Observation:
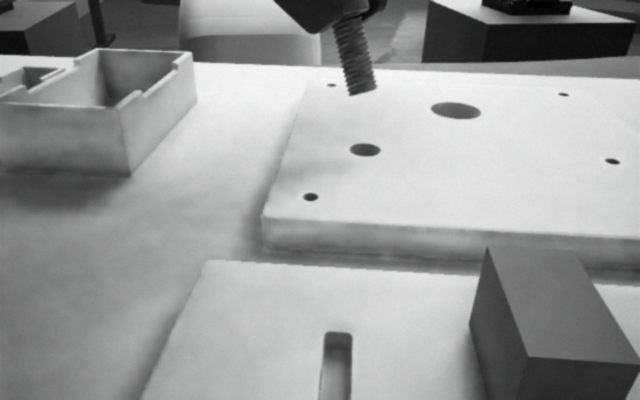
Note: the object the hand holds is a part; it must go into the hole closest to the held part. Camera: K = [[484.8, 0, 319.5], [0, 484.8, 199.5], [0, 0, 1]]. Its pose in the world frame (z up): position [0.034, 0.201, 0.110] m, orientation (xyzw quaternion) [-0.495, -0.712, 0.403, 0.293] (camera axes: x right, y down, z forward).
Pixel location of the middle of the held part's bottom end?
[363, 92]
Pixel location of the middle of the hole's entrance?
[365, 149]
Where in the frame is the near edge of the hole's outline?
[364, 156]
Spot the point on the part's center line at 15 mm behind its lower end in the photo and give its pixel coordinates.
[350, 35]
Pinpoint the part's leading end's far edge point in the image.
[364, 90]
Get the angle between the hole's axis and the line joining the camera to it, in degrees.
65.9
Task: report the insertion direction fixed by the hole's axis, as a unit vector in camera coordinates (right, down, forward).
[-0.02, 0.86, 0.50]
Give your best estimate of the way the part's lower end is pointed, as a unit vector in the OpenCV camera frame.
[0.26, 0.93, 0.25]
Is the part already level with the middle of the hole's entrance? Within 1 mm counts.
No
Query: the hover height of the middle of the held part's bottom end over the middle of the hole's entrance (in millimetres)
17.4
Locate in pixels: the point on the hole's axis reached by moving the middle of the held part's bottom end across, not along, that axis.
[369, 90]
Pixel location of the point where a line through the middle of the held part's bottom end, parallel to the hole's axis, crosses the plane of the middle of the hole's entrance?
[359, 151]
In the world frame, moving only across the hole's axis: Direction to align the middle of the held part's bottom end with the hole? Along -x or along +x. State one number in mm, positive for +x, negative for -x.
-1.8
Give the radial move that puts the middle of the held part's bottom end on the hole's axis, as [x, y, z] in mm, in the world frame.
[-1.8, 1.1, 0.0]
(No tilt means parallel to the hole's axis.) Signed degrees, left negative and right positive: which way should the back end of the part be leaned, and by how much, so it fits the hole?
+17.4°
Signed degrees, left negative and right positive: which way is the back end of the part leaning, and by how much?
-17.4°
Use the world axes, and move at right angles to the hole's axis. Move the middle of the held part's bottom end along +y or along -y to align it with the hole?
+y
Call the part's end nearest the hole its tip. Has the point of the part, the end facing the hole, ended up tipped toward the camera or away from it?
Toward the camera
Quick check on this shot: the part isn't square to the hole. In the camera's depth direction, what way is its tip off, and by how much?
Toward the camera, 13.9°
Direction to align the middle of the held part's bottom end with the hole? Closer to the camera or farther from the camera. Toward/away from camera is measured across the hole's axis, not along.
Farther
